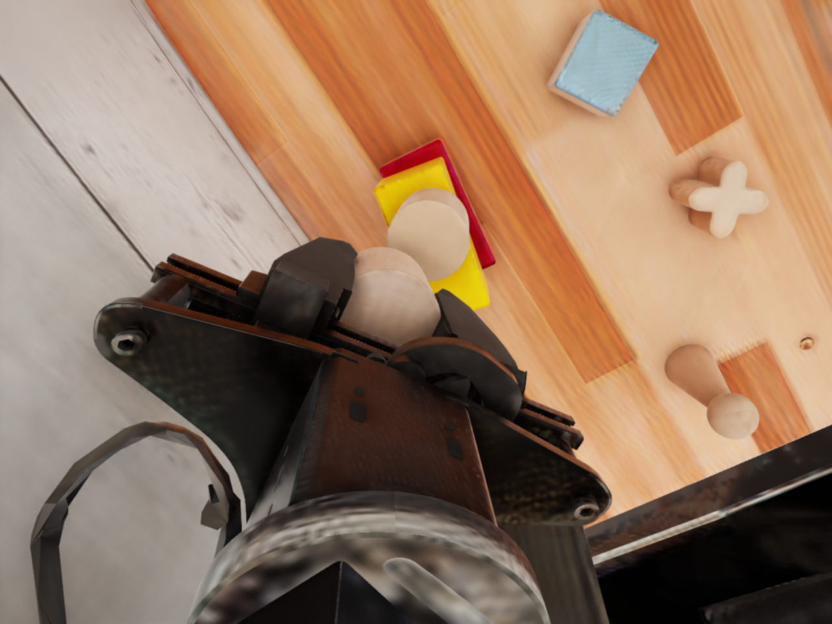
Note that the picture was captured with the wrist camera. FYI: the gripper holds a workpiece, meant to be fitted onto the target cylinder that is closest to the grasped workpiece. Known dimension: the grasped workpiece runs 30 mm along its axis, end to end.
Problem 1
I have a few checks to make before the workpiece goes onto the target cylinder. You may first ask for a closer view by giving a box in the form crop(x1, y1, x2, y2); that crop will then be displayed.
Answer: crop(230, 150, 480, 400)
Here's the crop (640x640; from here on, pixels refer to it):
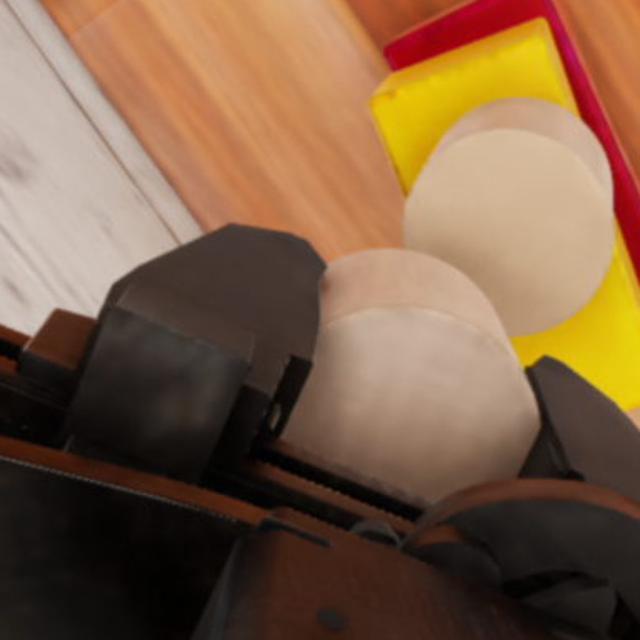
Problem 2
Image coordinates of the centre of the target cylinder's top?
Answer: [506, 235]
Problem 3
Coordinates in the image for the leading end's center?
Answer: [387, 367]
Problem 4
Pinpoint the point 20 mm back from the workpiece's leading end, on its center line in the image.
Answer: [393, 418]
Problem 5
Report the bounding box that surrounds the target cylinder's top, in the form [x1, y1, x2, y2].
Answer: [400, 128, 614, 336]
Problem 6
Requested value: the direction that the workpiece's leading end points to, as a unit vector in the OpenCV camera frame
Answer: [-0.10, -0.30, 0.95]
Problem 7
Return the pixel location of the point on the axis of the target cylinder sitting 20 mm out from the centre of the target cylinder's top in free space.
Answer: [496, 275]
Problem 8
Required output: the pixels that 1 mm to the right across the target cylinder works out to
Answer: 7.5
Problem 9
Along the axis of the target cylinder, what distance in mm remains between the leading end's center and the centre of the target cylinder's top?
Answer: Can't tell exactly when looking along the axis: probably 14 to 34 mm. A side view would settle it.
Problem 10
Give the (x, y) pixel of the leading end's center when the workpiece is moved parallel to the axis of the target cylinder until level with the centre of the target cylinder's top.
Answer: [412, 309]
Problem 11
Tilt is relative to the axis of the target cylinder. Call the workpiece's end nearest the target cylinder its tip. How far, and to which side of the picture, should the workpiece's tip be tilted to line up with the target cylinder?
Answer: 9° to the right
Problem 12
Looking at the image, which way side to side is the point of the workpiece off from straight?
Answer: Left
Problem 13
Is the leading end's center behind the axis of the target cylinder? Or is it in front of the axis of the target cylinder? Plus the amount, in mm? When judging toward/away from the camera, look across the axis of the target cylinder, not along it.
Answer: 14.1 mm behind
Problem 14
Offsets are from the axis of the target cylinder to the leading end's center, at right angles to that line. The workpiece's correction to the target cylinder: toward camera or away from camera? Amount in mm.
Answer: Toward camera, 14.1 mm.
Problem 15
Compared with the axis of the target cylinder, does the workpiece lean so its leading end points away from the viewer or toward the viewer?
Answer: Away
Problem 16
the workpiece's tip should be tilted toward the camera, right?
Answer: yes
